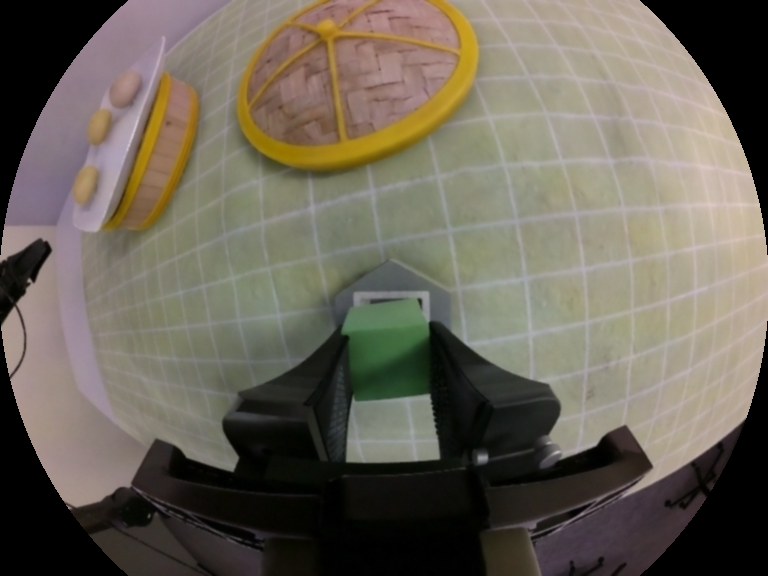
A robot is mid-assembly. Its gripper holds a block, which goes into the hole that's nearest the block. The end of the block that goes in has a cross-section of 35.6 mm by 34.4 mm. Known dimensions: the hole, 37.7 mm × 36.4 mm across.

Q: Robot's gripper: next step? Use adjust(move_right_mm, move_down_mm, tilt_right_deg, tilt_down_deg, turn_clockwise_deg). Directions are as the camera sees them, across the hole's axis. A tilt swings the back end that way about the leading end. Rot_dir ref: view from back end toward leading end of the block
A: adjust(-1.1, 2.1, -14, -7, 5)

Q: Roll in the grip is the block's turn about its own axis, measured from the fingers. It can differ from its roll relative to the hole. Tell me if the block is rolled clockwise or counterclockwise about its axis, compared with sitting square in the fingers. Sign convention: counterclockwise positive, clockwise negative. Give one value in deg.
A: 7

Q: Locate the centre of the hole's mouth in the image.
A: (391, 328)

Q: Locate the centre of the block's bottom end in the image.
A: (387, 332)

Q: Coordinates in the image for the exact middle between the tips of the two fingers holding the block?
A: (387, 339)

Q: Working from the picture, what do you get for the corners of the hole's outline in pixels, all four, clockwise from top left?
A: (359, 298), (422, 297), (423, 358), (362, 356)

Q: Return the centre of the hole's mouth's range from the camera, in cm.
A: 15.7 cm

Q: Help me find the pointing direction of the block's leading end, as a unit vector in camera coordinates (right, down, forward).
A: [-0.02, -0.23, 0.97]

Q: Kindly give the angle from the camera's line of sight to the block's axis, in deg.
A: 23°

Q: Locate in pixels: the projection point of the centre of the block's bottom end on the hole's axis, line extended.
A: (385, 336)

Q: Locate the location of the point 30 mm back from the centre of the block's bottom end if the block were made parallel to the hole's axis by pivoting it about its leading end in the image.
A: (371, 351)

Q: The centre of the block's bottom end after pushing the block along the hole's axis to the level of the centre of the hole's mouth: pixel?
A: (393, 325)
